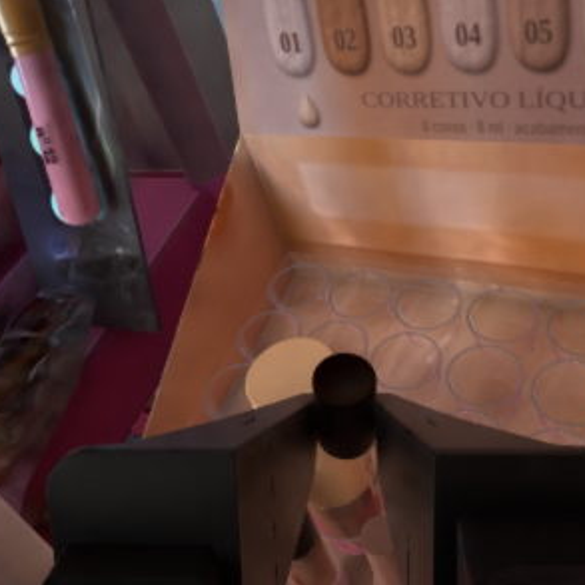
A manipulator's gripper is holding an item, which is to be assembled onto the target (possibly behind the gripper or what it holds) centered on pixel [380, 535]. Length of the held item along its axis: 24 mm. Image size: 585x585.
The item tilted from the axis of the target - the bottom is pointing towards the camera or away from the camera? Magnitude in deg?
6.9° away
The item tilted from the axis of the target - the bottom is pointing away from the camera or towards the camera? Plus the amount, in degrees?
6.9° away
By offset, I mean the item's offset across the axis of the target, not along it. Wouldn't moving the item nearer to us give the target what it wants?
Yes
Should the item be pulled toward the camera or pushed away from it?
pulled
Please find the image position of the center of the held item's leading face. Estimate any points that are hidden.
(346,433)
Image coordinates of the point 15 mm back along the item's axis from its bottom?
(344,398)
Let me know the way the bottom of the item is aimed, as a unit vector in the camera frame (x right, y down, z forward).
[0.05, 0.75, 0.66]
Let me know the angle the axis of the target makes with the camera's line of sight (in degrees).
29.2
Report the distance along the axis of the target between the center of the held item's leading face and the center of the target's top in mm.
34.7 mm
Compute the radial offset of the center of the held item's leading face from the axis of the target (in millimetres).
8.2
